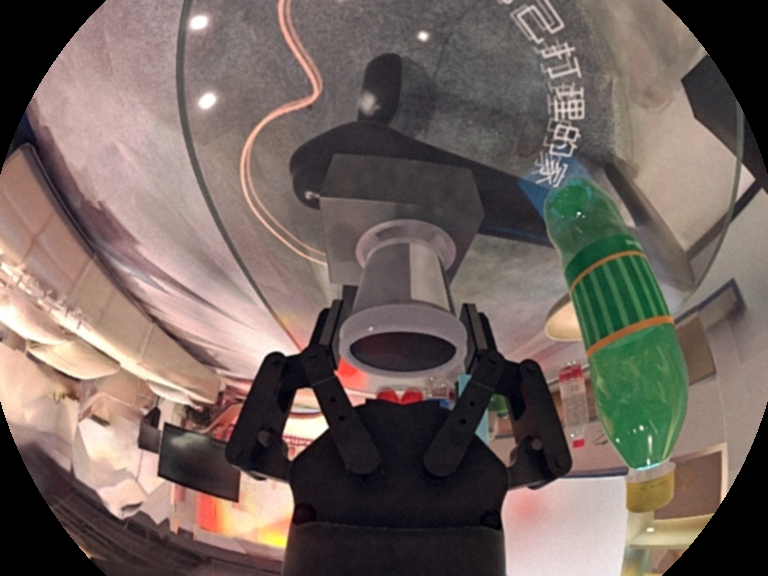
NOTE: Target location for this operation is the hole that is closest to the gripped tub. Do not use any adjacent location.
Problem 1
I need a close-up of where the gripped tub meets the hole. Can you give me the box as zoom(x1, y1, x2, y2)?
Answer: zoom(290, 130, 510, 350)
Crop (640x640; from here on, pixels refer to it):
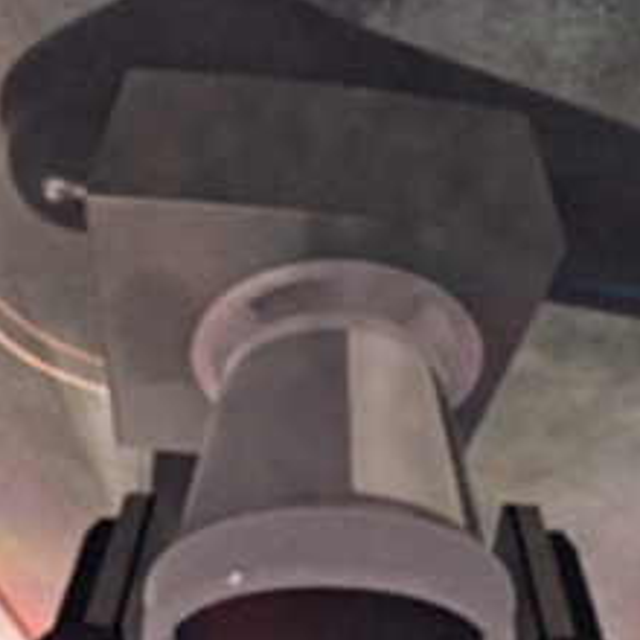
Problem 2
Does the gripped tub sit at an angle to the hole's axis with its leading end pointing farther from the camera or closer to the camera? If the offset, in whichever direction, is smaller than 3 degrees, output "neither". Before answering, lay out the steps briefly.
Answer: If it were straight, the gripped tub would be seen about 53° from end-on
It's seen about 47° from end-on
Its tail end leans 53 - 47 = 6° closer to the camera, so its leading end points farther from the camera
Final answer: farther
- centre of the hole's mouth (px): [337, 366]
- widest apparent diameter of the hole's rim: 250 px
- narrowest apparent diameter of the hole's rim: 159 px
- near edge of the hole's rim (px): [337, 276]
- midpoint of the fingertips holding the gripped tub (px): [331, 528]
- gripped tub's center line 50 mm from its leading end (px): [330, 576]
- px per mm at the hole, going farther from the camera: 2.6
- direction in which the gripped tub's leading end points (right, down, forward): [0.06, -0.79, 0.61]
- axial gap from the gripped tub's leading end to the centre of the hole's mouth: 7.0 mm
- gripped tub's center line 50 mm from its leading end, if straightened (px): [331, 587]
